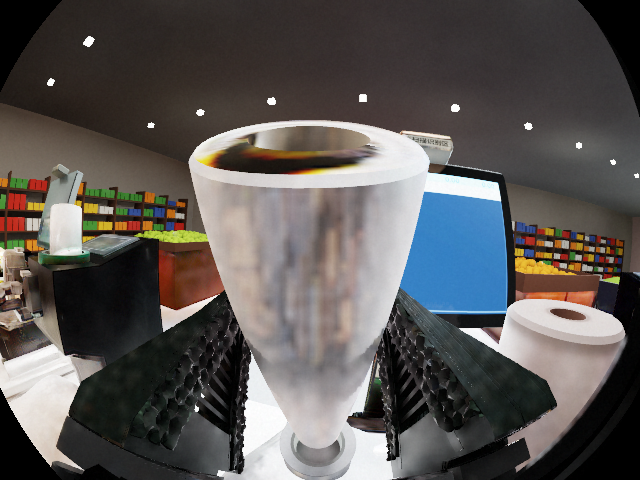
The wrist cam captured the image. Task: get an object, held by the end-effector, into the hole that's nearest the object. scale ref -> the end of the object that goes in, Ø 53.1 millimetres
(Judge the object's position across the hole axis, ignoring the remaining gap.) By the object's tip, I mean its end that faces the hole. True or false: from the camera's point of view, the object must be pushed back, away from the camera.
False
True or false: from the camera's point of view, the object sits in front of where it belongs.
False
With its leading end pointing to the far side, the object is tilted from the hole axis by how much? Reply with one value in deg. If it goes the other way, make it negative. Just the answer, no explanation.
9
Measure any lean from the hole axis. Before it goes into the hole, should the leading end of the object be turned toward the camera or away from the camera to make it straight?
toward
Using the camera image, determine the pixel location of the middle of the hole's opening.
(317, 442)
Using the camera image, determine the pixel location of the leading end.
(317, 428)
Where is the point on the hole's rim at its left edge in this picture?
(293, 443)
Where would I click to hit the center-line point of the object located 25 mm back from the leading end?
(317, 424)
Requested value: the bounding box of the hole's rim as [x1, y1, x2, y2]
[293, 422, 341, 464]
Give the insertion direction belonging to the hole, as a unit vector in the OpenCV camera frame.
[0.01, 0.90, 0.44]
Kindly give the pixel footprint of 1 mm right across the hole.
0.9
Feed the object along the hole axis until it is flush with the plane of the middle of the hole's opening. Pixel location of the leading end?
(317, 429)
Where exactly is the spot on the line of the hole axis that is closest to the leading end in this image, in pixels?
(317, 441)
